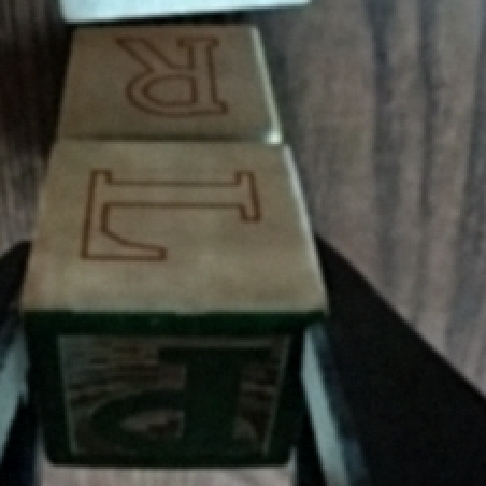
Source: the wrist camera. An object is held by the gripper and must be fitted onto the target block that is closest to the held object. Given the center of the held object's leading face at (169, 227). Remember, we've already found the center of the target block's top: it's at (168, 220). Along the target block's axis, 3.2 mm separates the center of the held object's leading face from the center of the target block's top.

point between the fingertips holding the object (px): (169, 295)
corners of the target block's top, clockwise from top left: (52, 138), (283, 137), (264, 285), (71, 286)
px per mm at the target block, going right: 7.1
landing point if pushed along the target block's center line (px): (169, 211)

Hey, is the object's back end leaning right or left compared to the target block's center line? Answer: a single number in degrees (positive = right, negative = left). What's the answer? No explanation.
0

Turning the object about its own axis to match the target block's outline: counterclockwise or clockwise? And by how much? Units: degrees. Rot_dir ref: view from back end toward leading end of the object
counterclockwise, 1°

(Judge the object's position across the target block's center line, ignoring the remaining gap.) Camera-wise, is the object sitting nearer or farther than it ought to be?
nearer

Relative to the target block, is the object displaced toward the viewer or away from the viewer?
Toward the viewer

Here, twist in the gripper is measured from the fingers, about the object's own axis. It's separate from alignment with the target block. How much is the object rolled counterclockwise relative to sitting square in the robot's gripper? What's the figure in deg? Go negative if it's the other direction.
-2
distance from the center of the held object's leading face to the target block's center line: 1.8 mm
